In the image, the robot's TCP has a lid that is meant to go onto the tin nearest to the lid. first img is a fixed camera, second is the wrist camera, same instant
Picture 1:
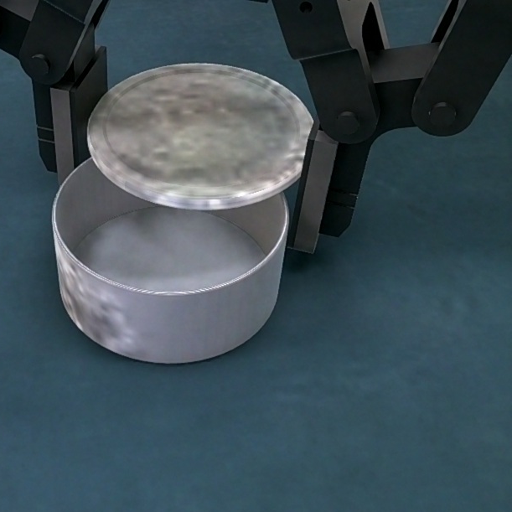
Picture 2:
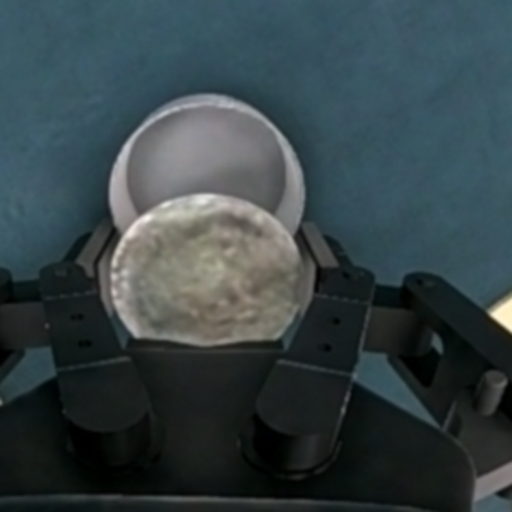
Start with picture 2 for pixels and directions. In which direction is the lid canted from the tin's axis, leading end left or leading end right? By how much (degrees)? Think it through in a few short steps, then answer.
Leading end at [206, 284]
10 mm back along its center line: [206, 301]
If it were straight, that would be at [207, 301]
The difference has a component of 0.6 px left
At about 3.55 px/mm, that's 0.6 / 3.55 = 0.2 mm
Its tail end leans asin(0.2 / 10) = 1° that way, so its leading end points right
Answer: Right, 1 degree

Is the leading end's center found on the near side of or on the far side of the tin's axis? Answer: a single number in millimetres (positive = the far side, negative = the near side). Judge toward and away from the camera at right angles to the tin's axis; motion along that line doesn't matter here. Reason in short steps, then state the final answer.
Picture 2: leading end at [206, 284], tin at [207, 200]
Picture 1: leading end at [199, 134], tin at [169, 207]
Let g be the gap along the axis, d the offset away from picture 2's camera, and s the offset to the right in picture 2
s ≈ -0.6 mm
In picture 2 it looks 25.8 mm out along the axis: 0.32 g + 0.95 d + 0.01 s = 25.8
In picture 1 it looks 18.9 mm out along the axis: 0.75 g + 0.64 d + 0.18 s = 18.9
Solving: g = 3.0 mm, d = 26.1 mm
Answer: 26.1

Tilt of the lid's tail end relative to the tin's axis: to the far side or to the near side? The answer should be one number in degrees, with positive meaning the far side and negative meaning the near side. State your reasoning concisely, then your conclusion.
If it were straight, the lid would be seen about 29° from end-on
It's seen about 29° from end-on
Its tail end leans 29 - 29 = 0°
Answer: 0
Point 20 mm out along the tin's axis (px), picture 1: [170, 141]
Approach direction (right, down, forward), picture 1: [0.06, 0.70, 0.71]
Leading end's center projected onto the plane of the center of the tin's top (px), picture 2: [206, 280]
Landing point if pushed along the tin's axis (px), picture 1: [199, 144]
